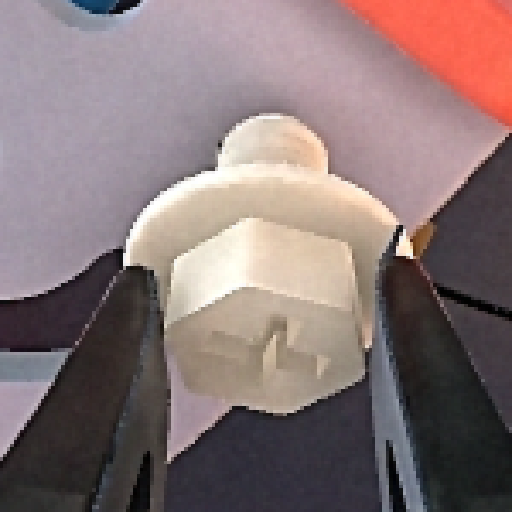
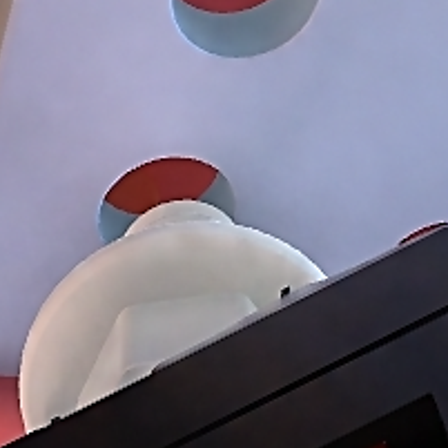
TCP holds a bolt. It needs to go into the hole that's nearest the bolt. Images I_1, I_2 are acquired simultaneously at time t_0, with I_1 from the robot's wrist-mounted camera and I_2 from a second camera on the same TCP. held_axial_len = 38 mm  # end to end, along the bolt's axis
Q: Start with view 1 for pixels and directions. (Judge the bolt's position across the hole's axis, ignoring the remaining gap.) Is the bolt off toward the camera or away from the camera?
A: toward the camera
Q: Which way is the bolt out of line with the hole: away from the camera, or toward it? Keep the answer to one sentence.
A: It is out of line toward the camera.
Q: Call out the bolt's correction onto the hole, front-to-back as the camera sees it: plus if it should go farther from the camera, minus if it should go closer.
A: +4 mm
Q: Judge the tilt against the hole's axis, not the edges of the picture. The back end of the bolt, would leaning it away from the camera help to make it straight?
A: No
